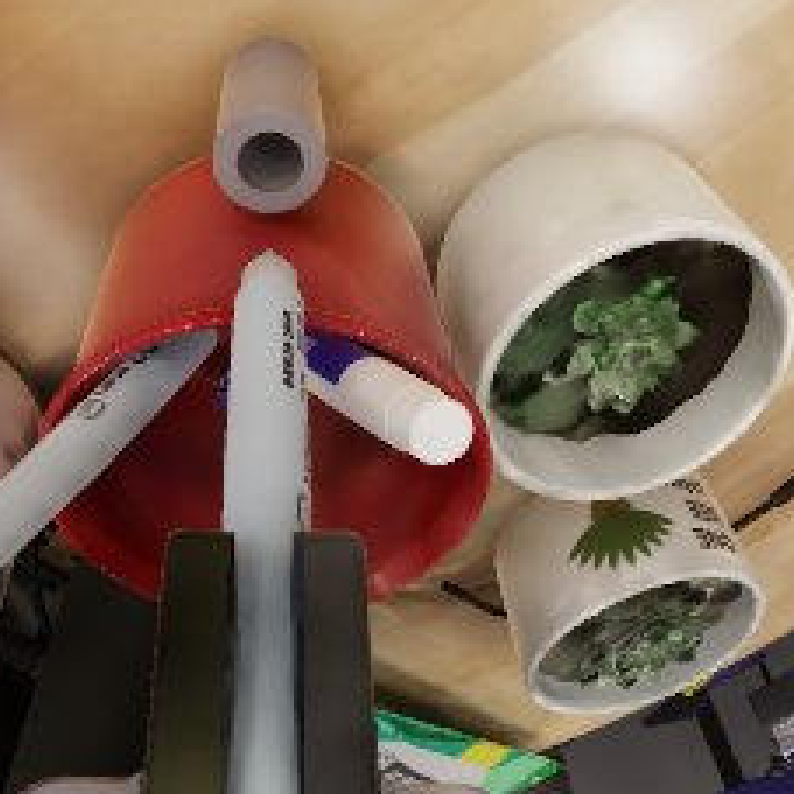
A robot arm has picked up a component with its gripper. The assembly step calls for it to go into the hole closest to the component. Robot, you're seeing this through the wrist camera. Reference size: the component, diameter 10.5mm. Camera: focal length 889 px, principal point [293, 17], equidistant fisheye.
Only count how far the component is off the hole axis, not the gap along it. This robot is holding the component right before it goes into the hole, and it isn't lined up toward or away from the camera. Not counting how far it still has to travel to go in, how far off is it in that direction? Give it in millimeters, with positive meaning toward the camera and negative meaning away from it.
-4 mm
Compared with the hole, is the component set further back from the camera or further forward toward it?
Further back
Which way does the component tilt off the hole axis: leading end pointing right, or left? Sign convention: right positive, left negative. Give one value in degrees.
0
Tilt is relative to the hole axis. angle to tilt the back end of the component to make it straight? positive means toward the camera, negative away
+2°
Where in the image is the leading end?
[269, 251]
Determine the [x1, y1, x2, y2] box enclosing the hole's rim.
[236, 132, 303, 192]
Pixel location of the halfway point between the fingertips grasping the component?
[265, 570]
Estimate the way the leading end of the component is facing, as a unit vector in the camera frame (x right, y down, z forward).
[-0.02, -0.31, 0.95]
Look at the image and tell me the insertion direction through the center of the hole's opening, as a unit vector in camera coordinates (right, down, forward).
[-0.02, -0.27, 0.96]
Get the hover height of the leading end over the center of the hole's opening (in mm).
27 mm
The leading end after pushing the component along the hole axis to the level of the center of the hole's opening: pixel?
[270, 181]
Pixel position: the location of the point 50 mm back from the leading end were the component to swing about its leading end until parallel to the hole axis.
[269, 458]
